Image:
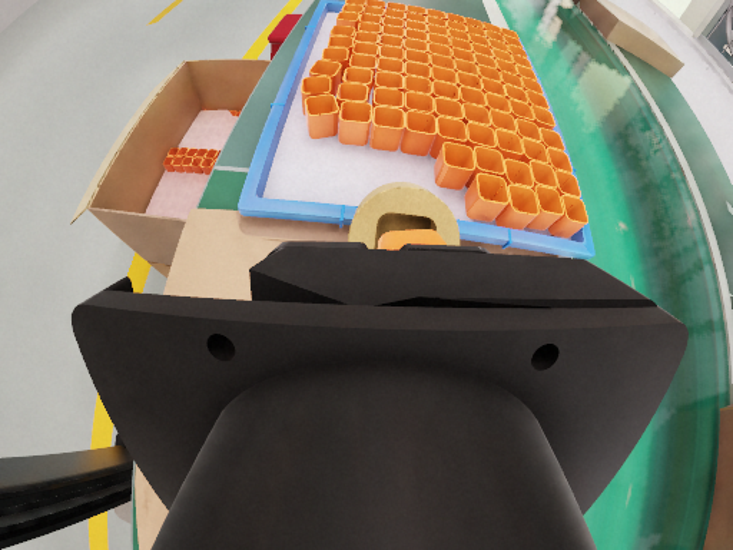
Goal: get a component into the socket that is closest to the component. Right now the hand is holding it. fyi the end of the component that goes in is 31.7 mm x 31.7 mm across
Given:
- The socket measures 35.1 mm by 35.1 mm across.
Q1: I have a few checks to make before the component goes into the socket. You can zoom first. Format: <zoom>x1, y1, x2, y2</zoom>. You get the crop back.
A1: <zoom>330, 160, 480, 310</zoom>
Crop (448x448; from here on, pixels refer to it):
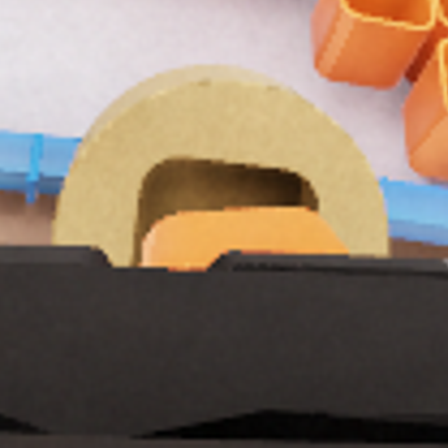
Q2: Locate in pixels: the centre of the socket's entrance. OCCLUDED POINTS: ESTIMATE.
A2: [222, 250]
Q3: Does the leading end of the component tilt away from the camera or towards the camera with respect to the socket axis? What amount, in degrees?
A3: 2° away
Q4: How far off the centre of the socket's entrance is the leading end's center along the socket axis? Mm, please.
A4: Hard to tell from this far: roughly 18 to 39 mm. A closer look would help.
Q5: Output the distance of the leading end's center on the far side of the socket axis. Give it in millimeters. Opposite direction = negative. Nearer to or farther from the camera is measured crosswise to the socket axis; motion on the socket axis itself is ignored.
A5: 0.4
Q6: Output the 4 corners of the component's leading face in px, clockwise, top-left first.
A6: [139, 214], [329, 202], [333, 379], [153, 392]
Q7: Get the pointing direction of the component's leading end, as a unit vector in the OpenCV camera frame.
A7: [0.05, -0.34, 0.94]
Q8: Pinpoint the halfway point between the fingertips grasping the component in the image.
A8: [149, 359]
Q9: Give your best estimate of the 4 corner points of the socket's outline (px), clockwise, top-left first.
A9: [143, 152], [324, 174], [296, 344], [123, 325]
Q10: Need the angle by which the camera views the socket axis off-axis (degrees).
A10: 16
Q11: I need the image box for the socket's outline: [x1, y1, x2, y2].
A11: [123, 152, 324, 344]
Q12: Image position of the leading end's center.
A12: [240, 299]
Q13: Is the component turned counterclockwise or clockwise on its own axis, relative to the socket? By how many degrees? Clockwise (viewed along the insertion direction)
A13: 11° counterclockwise
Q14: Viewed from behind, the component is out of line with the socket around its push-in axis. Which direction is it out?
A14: Counterclockwise
